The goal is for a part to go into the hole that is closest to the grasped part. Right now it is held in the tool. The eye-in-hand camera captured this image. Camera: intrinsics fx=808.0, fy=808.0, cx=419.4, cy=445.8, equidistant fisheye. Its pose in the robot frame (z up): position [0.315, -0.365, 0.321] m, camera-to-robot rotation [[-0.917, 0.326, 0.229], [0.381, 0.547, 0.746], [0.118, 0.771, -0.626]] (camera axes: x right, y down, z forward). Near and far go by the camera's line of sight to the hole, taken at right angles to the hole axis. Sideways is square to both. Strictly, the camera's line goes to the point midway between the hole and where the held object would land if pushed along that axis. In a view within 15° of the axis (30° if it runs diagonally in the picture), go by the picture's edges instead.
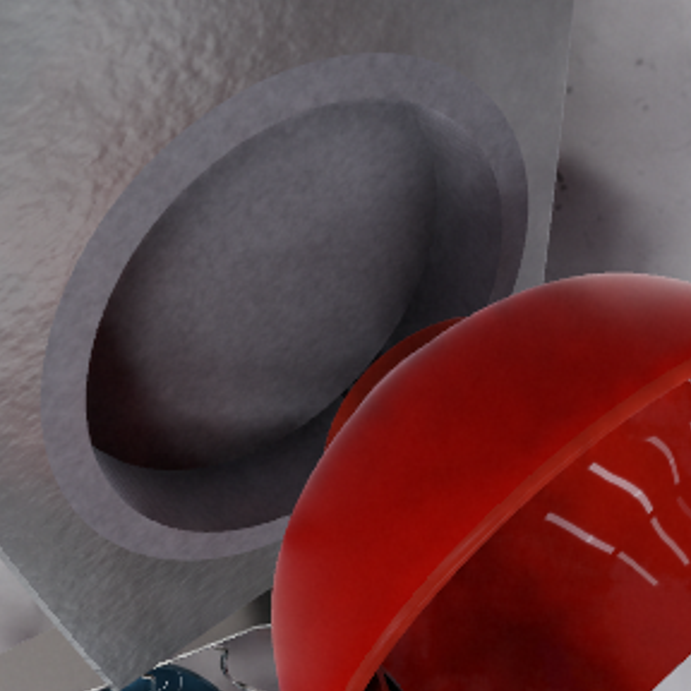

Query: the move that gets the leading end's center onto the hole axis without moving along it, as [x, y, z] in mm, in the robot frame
[3.3, -32.0, 10.3]

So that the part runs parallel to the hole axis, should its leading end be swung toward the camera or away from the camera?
Toward

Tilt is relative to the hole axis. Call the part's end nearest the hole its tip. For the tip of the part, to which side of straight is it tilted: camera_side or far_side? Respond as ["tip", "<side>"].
["tip", "far_side"]

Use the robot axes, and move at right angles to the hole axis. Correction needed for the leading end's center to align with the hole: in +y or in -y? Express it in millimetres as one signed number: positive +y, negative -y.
-32

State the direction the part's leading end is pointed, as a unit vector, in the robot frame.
[0.43, -0.09, -0.90]

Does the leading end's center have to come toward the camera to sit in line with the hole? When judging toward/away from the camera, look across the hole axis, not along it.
Yes

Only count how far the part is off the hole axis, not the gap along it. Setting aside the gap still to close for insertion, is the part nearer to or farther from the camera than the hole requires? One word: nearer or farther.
farther

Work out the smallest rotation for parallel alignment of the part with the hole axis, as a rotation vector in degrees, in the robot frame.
[-7, -5, -3]

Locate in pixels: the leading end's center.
(430, 420)

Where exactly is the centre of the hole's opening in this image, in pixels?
(321, 339)

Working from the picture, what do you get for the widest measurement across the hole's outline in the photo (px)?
504 px

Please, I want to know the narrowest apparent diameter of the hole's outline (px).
328 px

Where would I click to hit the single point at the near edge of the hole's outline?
(168, 206)

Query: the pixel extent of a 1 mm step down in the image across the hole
5.8

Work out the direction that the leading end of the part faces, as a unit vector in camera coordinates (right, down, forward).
[-0.54, -0.60, 0.59]

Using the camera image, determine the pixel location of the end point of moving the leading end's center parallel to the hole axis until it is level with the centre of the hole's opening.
(405, 398)
